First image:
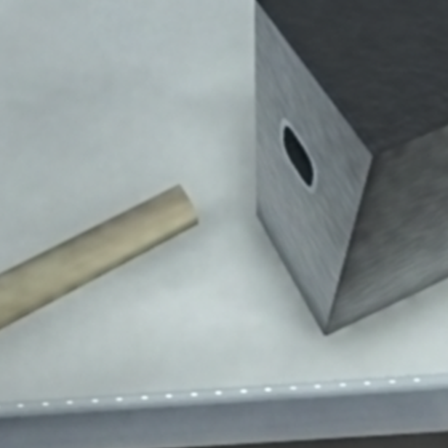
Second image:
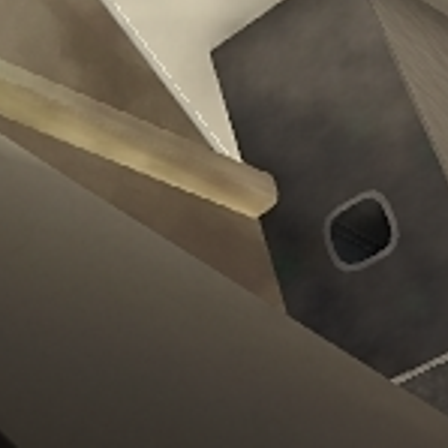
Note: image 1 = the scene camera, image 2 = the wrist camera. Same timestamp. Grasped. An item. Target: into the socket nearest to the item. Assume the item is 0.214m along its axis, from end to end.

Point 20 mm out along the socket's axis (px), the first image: (160, 212)
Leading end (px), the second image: (260, 195)
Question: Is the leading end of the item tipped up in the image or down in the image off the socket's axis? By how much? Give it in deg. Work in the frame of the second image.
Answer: Up, 4.4°
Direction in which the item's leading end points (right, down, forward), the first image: [0.88, -0.42, 0.23]
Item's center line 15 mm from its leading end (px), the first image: (79, 258)
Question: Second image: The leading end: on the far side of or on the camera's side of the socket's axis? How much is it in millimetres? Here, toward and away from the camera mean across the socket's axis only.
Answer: Camera's side, 0.3 mm
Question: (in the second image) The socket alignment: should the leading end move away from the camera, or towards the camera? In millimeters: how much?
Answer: Away, 0.3 mm
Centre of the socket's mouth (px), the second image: (359, 231)
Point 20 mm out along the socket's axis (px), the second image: (243, 168)
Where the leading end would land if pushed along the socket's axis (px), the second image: (355, 246)
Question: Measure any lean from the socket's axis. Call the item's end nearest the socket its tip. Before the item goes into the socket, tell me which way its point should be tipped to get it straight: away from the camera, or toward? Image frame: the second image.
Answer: Away
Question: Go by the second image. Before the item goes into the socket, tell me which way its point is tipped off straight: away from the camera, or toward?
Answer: Toward
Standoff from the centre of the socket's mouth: 16.5 mm
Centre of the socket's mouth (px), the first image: (297, 156)
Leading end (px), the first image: (188, 204)
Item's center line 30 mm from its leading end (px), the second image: (56, 108)
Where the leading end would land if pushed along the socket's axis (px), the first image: (303, 156)
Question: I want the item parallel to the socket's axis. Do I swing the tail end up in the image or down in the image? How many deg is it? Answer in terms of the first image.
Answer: Up, 4.0°
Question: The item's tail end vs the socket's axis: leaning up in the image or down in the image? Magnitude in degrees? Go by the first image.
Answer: Down, 4.0°
